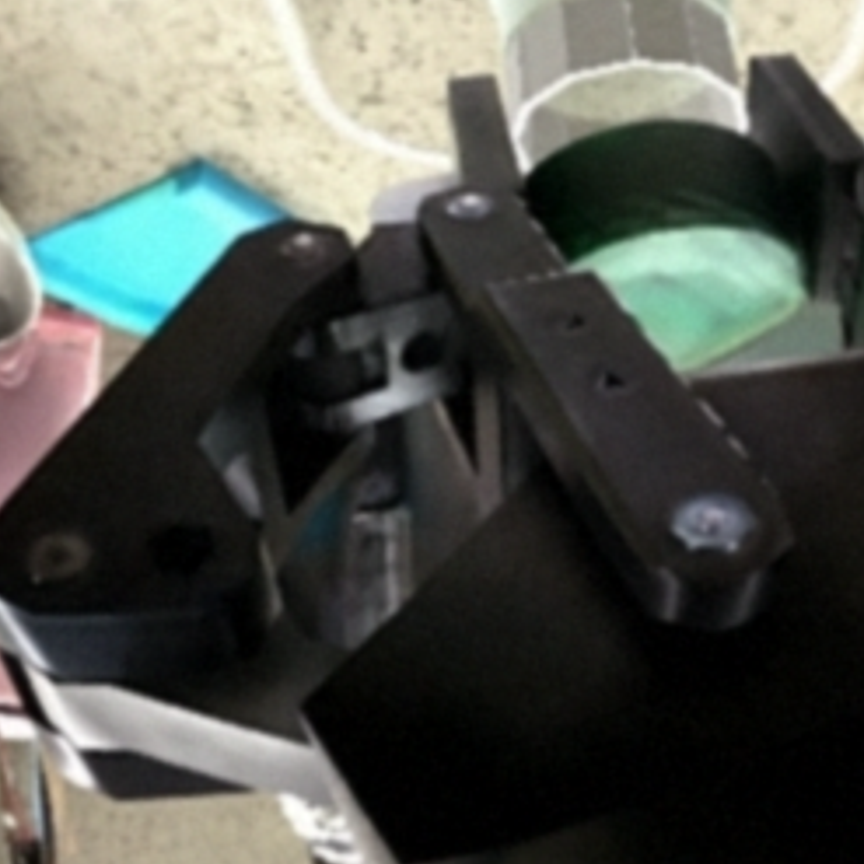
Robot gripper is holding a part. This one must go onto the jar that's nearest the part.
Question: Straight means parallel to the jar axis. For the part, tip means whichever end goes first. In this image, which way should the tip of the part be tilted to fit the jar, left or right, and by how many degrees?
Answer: Right, 4.4 degrees
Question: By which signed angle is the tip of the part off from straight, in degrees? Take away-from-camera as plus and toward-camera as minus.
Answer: +6.0°
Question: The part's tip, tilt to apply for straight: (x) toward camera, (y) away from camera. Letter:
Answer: x
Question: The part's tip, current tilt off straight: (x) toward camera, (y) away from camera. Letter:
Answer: y
